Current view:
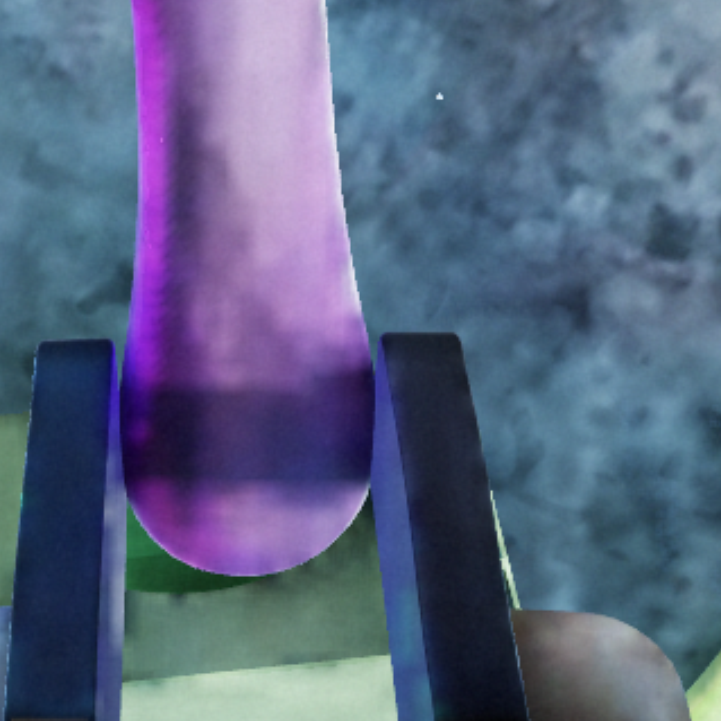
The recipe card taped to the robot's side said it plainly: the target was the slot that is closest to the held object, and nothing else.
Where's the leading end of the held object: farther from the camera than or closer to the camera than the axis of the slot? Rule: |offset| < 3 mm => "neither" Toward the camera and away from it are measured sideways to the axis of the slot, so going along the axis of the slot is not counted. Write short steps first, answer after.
Leading end at x=257, y=545, slot at x=201, y=532
Gap along the axis ≈ 5.5 mm
Pushed straight in, it lands at x=259, y=568
Its miss has a component of 39.6 px closer to the camera
Scale that way ≈ 8.89 px/mm
Offset = 39.6 / 8.89 = 4.5 mm
Answer: closer

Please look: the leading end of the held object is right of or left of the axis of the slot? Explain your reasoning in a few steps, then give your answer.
Leading end at x=257, y=545, slot at x=201, y=532
Gap along the axis ≈ 5.5 mm
Pushed straight in, it lands at x=259, y=568
Its miss has a component of 53.9 px right
Scale that way ≈ 9.68 px/mm
Offset = 53.9 / 9.68 = 5.6 mm
Answer: right

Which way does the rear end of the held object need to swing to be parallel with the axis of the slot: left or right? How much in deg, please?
0°

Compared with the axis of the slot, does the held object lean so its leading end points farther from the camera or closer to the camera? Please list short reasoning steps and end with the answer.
Leading end at x=257, y=545
50 mm back along its center line: x=234, y=203
If it were straight, that would be at x=241, y=254
The difference has a component of 53.4 px farther from the camera
At about 10.63 px/mm, that's 53.4 / 10.63 = 5.0 mm
Its rear end leans asin(5.0 / 50) = 6° that way, so its leading end points closer to the camera
Answer: closer

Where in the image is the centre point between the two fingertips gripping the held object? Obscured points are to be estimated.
x=246, y=395

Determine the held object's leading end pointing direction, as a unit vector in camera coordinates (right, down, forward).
[0.13, 0.66, 0.74]
